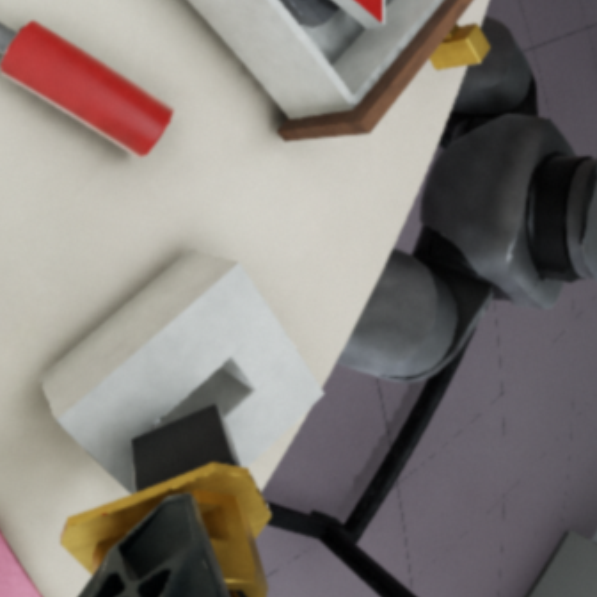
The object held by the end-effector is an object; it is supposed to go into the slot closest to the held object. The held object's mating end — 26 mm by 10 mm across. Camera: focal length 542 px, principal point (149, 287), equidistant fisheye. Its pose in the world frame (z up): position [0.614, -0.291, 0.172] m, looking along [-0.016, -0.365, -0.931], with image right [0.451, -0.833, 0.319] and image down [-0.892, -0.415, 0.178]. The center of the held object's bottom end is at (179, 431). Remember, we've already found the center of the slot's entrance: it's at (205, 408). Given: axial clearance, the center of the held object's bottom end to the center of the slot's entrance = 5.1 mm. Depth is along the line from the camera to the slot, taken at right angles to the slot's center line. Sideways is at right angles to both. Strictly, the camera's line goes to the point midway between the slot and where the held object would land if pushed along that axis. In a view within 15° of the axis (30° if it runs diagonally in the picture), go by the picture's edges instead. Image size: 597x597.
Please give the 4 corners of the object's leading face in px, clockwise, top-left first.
(128, 437), (215, 400), (228, 425), (144, 460)

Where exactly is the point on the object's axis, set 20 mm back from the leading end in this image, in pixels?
(189, 482)

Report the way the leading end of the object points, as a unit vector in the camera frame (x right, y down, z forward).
[-0.08, -0.42, 0.90]

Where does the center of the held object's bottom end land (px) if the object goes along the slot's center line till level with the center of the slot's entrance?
(172, 424)

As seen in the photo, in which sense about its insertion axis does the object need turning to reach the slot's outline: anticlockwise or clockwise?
anticlockwise

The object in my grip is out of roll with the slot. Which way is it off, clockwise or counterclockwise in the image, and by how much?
Clockwise, by 9°.

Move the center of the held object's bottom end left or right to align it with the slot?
Right

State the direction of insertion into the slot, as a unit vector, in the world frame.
[0.00, 0.00, -1.00]

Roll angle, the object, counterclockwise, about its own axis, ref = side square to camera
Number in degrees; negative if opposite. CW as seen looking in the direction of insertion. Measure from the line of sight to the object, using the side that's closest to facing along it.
16

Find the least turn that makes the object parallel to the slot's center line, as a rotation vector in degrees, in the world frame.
[5, 19, 0]

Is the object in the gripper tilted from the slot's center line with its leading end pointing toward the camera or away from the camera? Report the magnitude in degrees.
Toward, 2 degrees

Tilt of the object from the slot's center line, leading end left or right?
Right

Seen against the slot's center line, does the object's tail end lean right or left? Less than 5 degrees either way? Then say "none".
Left

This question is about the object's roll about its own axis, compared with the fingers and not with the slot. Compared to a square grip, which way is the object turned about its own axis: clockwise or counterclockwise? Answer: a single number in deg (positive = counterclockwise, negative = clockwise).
-1

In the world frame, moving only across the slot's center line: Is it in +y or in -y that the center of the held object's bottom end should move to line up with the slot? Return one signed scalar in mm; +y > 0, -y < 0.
-7.2

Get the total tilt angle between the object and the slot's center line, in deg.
20 degrees
